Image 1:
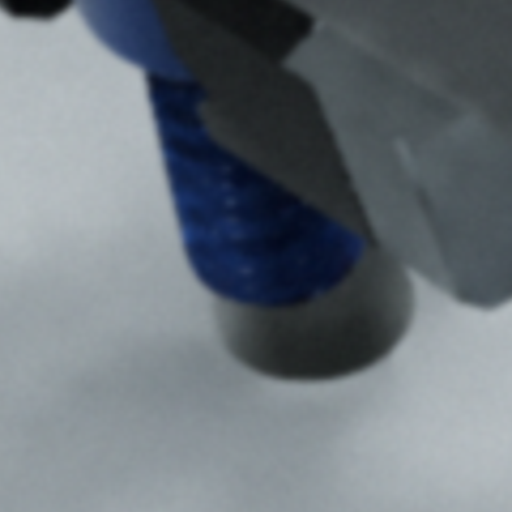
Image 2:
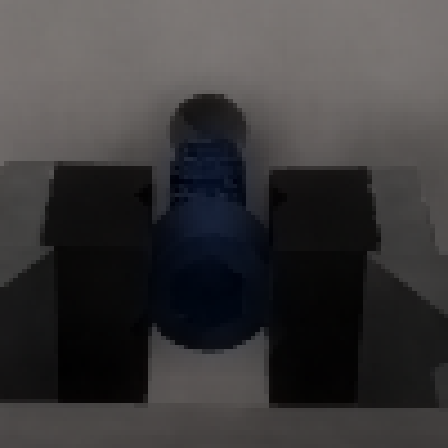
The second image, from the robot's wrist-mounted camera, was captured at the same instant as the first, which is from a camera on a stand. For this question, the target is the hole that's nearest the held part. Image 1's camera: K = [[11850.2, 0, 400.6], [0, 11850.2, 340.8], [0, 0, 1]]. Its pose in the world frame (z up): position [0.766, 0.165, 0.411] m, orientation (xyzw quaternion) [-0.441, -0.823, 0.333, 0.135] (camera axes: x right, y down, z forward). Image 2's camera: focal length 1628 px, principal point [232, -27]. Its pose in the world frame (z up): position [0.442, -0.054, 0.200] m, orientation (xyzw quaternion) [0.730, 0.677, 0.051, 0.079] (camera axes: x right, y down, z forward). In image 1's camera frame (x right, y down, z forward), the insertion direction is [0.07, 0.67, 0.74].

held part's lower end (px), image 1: [276, 239]
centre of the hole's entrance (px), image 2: [208, 132]
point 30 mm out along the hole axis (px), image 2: [193, 219]
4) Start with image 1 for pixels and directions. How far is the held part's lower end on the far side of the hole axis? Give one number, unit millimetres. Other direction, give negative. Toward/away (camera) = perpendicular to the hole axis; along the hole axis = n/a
-1.8
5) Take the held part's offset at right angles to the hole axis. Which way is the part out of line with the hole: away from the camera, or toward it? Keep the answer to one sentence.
It is out of line toward the camera.
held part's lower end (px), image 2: [208, 167]
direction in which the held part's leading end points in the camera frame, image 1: [0.11, 0.56, 0.82]
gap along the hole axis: 6.4 mm
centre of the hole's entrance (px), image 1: [313, 304]
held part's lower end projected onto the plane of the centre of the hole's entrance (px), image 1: [288, 336]
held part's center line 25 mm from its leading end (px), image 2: [210, 276]
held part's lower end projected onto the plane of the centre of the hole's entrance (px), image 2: [211, 150]
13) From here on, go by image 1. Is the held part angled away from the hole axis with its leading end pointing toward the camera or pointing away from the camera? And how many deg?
away, 7°
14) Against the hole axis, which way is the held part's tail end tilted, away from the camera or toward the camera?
toward
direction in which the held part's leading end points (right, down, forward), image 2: [-0.02, -0.31, 0.95]
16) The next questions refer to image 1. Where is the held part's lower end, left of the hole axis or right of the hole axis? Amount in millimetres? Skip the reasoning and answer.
left, 1.3 mm
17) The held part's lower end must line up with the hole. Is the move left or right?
right
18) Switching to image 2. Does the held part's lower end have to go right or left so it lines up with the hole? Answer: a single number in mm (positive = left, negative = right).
0.7
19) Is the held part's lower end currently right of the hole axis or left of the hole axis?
right
